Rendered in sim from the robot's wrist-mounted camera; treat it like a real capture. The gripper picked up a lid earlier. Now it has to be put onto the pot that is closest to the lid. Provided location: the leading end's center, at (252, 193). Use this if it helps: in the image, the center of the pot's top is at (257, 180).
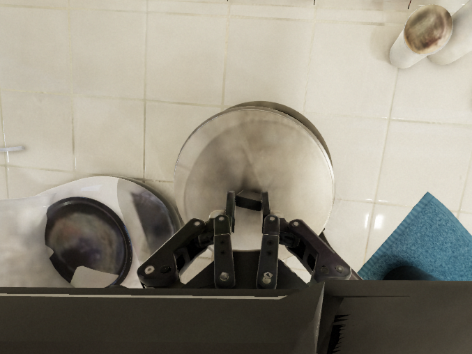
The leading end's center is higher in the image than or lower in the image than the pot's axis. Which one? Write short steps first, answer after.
Leading end at (252, 193), pot at (257, 180)
Gap along the axis ≈ 17.7 mm
Pushed straight on, it lands at (254, 192)
Its miss has a component of 12.5 px toward the bottom of the picture
Scale that way ≈ 0.86 px/mm
Offset = 12.5 / 0.86 = 14.5 mm
Answer: Lower
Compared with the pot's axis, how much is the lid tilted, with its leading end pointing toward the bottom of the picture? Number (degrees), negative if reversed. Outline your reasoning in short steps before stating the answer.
Leading end at (252, 193)
30 mm back along its center line: (249, 201)
If it were straight, that would be at (249, 196)
The difference has a component of 5.3 px toward the bottom of the picture
At about 1.03 px/mm, that's 5.3 / 1.03 = 5.1 mm
Its rear end leans asin(5.1 / 30) = 10° that way, so its leading end points toward the top of the picture
Answer: -10
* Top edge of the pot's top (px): (257, 100)
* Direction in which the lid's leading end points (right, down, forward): [0.07, -0.32, 0.95]
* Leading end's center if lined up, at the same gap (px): (256, 180)
